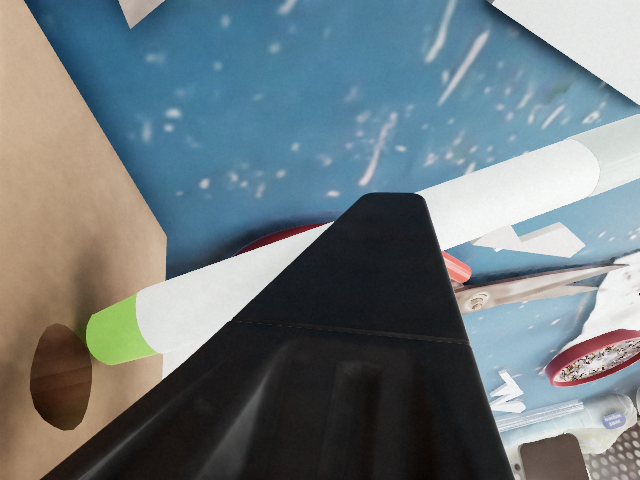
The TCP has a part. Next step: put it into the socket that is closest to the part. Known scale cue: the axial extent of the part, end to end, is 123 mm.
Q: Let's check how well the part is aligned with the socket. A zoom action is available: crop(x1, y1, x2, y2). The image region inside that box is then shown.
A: crop(0, 100, 380, 480)
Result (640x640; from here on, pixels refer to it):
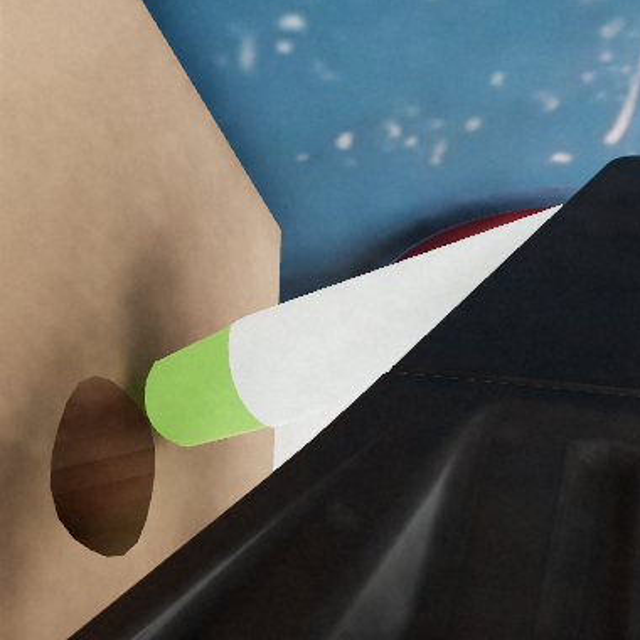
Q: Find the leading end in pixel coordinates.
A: (166, 405)
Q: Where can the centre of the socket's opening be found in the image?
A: (109, 464)
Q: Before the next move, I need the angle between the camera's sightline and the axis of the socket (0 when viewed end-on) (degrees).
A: 60°
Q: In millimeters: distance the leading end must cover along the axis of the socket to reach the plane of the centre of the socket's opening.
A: 2 mm
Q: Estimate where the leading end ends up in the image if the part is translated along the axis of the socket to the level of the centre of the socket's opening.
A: (146, 410)
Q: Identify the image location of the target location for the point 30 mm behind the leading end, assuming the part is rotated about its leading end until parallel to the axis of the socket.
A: (441, 344)
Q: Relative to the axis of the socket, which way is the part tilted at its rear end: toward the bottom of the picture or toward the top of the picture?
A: up
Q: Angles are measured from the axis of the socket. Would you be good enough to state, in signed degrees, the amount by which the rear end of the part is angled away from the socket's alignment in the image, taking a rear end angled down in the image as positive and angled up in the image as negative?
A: -8°
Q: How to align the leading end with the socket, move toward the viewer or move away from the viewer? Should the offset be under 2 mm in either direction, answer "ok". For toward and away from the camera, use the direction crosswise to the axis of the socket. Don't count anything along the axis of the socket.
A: toward
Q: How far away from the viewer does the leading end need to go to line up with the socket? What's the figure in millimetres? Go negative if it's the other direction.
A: -8
